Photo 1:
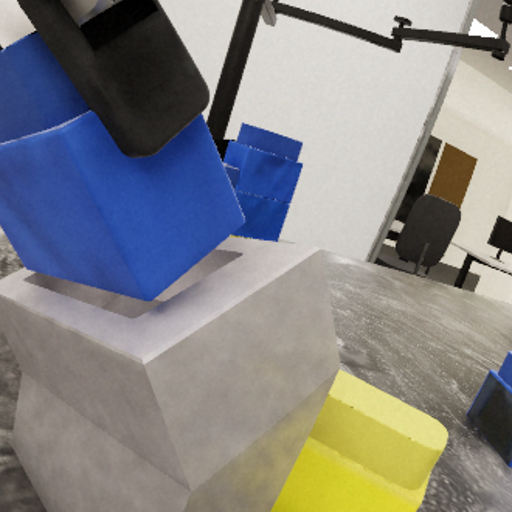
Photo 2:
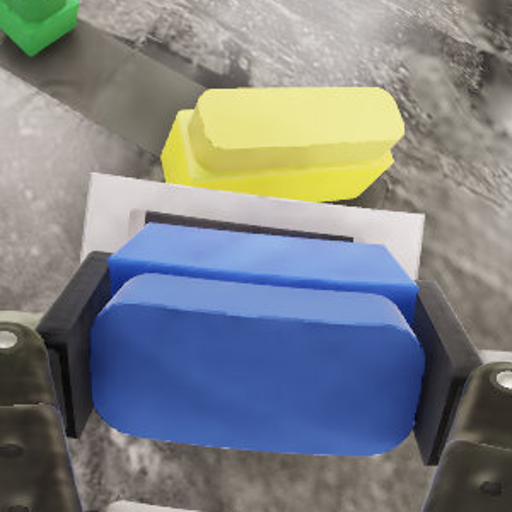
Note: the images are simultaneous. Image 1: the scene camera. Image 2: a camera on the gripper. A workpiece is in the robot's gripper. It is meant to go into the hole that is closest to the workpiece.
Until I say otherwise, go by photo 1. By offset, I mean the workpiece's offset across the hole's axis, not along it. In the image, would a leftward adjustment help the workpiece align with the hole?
Yes
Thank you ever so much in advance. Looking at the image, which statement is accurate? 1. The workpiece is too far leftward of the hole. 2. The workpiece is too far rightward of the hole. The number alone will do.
2
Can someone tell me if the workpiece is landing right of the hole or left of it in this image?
It's landing right of it.
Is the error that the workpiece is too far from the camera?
No
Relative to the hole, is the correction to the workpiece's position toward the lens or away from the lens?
Away from the lens
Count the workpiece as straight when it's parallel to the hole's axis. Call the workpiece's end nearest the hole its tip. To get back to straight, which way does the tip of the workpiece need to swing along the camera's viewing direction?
Toward the camera
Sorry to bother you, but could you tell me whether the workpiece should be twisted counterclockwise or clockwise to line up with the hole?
Clockwise
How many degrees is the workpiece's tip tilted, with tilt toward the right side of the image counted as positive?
8°
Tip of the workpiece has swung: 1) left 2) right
2
